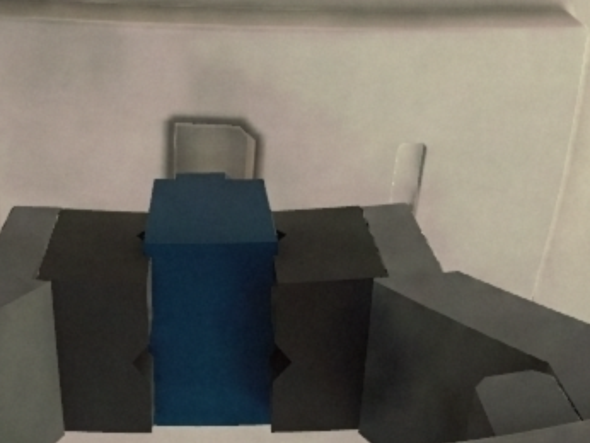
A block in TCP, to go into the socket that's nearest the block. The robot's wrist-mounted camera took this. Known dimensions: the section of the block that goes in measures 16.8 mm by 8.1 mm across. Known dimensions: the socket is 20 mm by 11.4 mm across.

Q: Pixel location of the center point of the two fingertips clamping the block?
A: (210, 261)
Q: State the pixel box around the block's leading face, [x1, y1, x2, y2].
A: [176, 172, 243, 294]
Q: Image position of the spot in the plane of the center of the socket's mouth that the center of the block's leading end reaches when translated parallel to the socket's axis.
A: (207, 159)
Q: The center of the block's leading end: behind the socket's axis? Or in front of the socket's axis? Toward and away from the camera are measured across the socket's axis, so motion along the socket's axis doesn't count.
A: in front
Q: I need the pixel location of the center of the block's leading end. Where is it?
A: (209, 235)
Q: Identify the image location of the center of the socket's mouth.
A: (213, 185)
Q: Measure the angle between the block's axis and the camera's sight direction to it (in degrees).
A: 24
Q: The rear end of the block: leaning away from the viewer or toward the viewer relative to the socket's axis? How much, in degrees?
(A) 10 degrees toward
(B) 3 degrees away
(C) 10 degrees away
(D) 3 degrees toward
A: A
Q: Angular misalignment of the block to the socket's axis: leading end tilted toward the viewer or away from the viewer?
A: away
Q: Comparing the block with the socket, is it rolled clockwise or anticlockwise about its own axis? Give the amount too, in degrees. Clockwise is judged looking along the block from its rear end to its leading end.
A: 3 degrees anticlockwise
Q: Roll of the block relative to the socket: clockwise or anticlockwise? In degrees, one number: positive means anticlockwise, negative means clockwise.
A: 3
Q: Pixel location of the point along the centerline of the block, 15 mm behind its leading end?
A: (211, 290)
